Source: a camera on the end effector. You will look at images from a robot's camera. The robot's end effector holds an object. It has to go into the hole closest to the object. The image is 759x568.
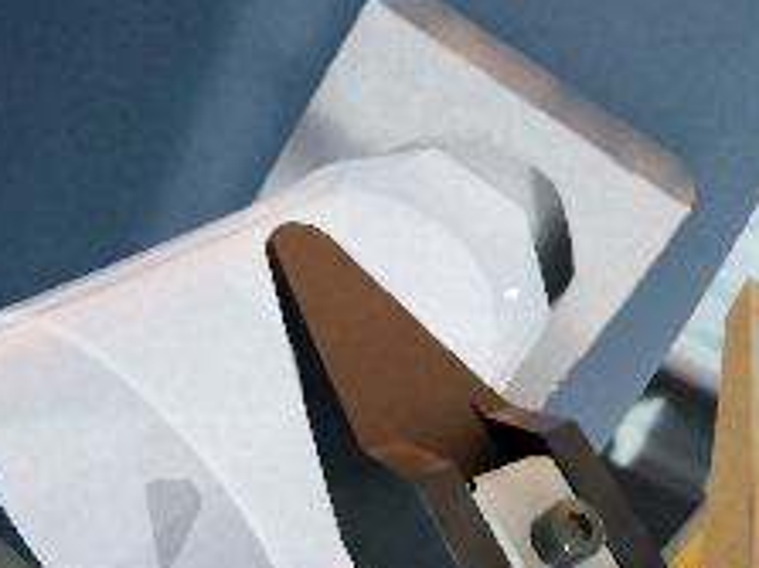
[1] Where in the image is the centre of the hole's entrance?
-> [457, 247]

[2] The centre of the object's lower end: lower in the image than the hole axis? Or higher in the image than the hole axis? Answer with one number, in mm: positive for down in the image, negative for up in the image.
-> -6.0

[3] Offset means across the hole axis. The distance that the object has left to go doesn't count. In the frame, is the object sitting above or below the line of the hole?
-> Above

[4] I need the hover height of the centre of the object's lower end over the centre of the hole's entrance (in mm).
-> 30.1

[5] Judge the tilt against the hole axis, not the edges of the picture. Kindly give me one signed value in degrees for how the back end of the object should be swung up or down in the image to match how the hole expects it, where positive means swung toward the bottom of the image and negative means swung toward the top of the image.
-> -10°

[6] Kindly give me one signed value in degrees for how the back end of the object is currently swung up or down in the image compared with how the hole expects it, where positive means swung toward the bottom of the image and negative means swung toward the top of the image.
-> +10°

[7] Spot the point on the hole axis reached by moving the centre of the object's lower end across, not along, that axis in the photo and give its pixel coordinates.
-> [401, 296]

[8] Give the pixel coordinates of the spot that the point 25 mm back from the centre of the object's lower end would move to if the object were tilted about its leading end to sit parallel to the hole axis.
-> [368, 317]

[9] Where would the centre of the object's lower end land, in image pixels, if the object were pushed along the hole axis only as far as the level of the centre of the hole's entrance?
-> [482, 219]

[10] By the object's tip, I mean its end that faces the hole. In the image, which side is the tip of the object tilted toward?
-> Right

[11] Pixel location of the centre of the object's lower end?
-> [430, 265]
